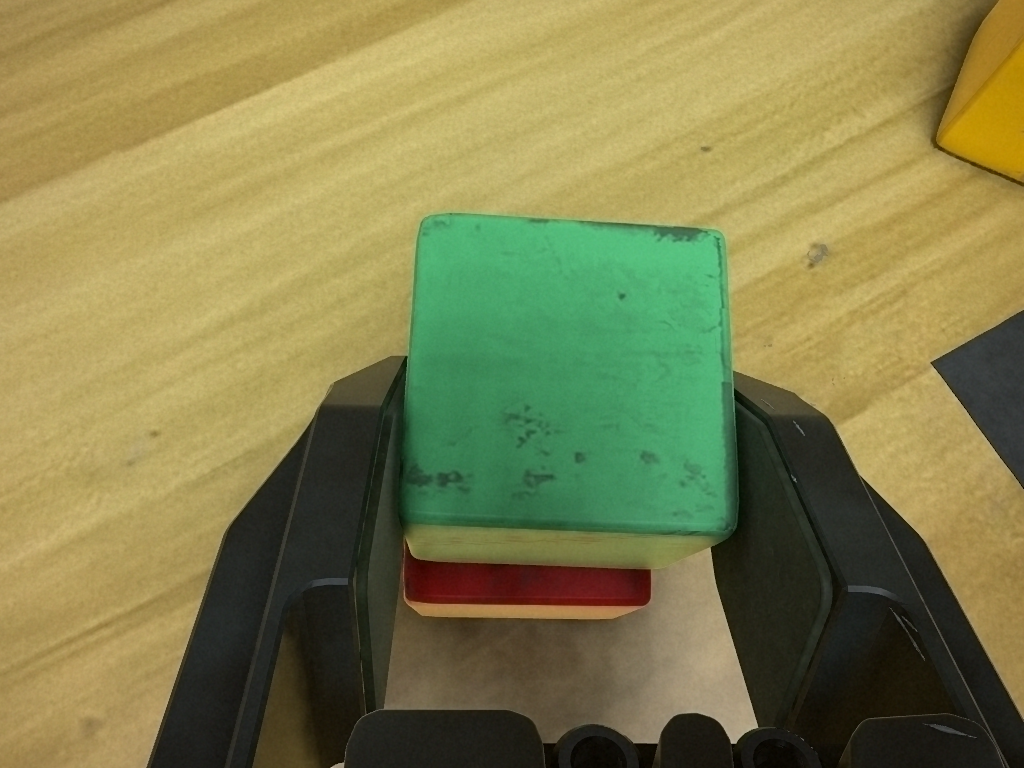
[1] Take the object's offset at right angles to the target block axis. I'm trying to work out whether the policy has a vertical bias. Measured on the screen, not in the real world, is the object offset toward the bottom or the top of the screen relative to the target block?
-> Top
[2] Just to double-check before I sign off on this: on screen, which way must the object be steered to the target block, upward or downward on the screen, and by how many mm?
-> Downward, 5.8 mm
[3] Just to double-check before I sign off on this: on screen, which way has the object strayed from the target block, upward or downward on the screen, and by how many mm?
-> Upward, 5.8 mm
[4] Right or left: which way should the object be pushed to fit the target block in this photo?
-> It should be pushed to the left.
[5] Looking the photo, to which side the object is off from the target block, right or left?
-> Right
